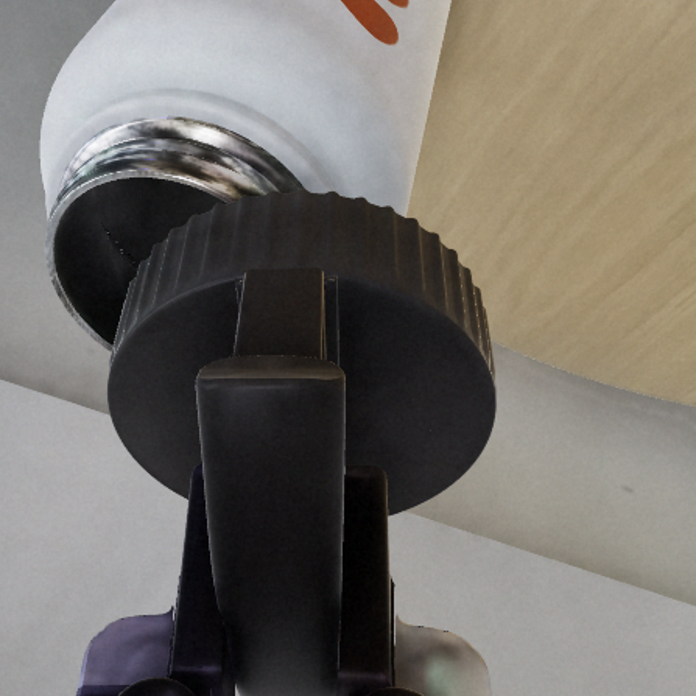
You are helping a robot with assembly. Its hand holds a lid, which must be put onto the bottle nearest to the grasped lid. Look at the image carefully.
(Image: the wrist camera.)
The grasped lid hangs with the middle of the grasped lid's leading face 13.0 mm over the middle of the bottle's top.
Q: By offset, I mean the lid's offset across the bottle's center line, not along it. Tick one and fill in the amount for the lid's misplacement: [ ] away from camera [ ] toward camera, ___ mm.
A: Toward camera, 12.9 mm
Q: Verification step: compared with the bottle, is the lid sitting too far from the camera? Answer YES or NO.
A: NO
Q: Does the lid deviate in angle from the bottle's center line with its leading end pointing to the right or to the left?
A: Left
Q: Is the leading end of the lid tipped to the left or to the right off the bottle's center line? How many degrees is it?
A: Left, 9°
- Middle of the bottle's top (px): (170,289)
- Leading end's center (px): (300,341)
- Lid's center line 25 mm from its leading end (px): (295,441)
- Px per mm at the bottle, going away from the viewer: 3.4
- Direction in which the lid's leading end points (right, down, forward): [0.09, -0.74, 0.67]
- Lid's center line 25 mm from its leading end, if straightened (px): (271,438)
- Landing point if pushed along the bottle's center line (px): (314,297)
